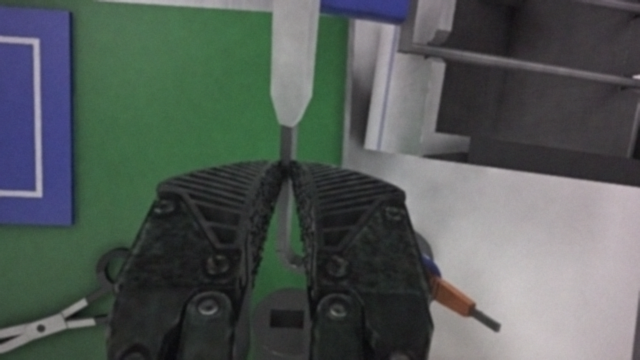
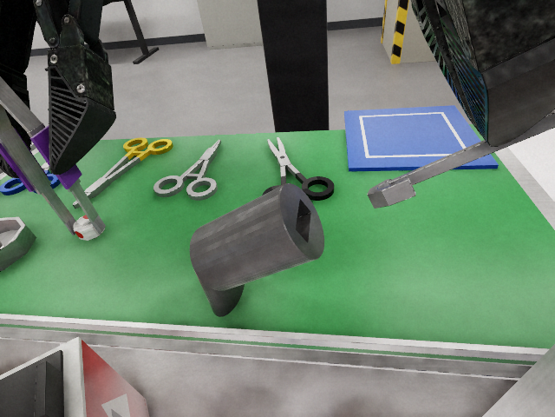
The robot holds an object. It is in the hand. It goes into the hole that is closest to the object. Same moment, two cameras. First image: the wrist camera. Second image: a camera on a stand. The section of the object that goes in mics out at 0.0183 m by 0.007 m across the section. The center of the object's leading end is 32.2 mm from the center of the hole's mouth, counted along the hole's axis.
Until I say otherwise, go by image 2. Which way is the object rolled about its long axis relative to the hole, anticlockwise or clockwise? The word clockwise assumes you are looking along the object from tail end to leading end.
clockwise
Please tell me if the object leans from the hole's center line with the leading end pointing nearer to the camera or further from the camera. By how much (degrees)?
0°
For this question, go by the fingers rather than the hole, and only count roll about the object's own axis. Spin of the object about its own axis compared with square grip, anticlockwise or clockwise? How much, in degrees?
clockwise, 25°
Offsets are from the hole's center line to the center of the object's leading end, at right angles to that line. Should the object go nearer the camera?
Yes
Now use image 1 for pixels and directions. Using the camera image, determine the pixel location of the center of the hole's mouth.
(292, 318)
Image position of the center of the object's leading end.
(296, 266)
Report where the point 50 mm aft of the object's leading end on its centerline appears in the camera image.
(304, 173)
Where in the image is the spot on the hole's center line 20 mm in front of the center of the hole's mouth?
(294, 291)
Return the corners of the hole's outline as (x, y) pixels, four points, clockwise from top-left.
(270, 309), (314, 310), (314, 329), (268, 327)
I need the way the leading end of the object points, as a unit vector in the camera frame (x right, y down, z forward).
[-0.09, 0.80, 0.59]
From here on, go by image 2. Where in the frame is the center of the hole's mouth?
(303, 220)
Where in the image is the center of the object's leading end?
(371, 198)
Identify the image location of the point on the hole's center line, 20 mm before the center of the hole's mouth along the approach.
(341, 204)
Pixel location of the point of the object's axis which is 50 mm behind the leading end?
(506, 143)
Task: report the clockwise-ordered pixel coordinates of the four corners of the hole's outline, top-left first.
(299, 198), (311, 211), (307, 243), (295, 229)
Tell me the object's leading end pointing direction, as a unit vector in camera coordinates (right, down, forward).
[-0.79, 0.37, 0.48]
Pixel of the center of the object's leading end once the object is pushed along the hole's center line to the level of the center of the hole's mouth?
(308, 224)
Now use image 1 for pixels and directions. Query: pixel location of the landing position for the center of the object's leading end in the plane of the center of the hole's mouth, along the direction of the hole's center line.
(292, 312)
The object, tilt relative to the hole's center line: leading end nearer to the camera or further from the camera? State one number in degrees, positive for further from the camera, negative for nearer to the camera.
0
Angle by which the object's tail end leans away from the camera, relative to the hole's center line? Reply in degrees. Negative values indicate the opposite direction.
0
